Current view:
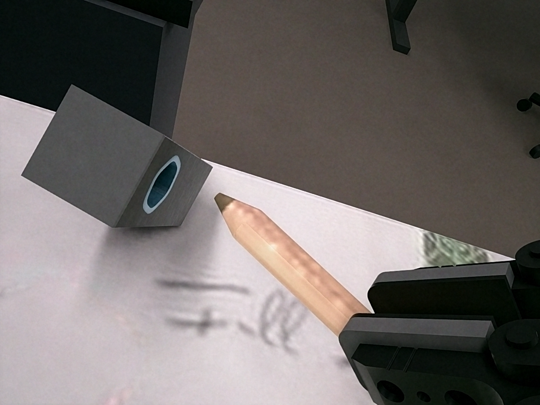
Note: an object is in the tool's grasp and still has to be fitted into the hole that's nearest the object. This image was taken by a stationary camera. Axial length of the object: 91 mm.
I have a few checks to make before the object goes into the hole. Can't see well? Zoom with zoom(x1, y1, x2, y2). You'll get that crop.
zoom(90, 10, 360, 280)
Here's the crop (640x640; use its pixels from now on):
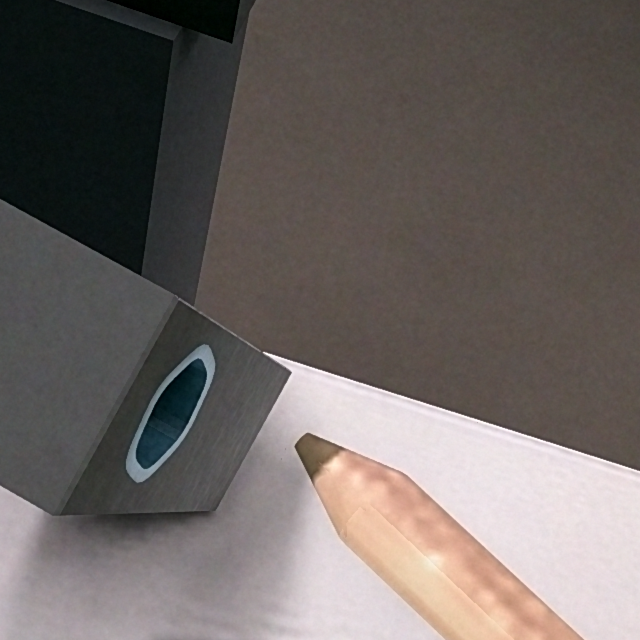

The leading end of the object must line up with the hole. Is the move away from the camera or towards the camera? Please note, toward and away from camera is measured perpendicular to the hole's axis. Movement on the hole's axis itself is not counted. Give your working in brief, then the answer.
Leading end at (301, 440), hole at (172, 414)
Gap along the axis ≈ 19.4 mm
Pushed straight in, it lands at (171, 367)
Its miss has a component of 24.2 px towards the camera
Scale that way ≈ 2.37 px/mm
Offset = 24.2 / 2.37 = 10.2 mm
=> Away

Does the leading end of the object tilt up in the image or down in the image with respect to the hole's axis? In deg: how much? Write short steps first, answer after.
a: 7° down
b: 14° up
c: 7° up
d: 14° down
Leading end at (301, 440)
30 mm back along its center line: (475, 602)
If it were straight, that would be at (509, 555)
The difference has a component of 58.3 px down in the image
At about 8.07 px/mm, that's 58.3 / 8.07 = 7.2 mm
Its back end leans asin(7.2 / 30) = 14° that way, so its leading end points up in the image
=> b

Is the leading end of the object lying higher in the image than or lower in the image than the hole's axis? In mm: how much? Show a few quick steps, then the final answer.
Leading end at (301, 440), hole at (172, 414)
Gap along the axis ≈ 19.4 mm
Pushed straight in, it lands at (171, 367)
Its miss has a component of 40.1 px up in the image
Scale that way ≈ 7.52 px/mm
Offset = 40.1 / 7.52 = 5.3 mm
=> Higher, 5.3 mm

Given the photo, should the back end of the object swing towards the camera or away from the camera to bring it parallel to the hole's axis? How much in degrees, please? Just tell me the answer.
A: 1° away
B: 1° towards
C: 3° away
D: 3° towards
C

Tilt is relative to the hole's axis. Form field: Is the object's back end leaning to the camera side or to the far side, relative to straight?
The back end leans 3° to the camera side.

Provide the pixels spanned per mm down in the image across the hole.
7.3

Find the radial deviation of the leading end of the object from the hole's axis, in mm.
11.5 mm
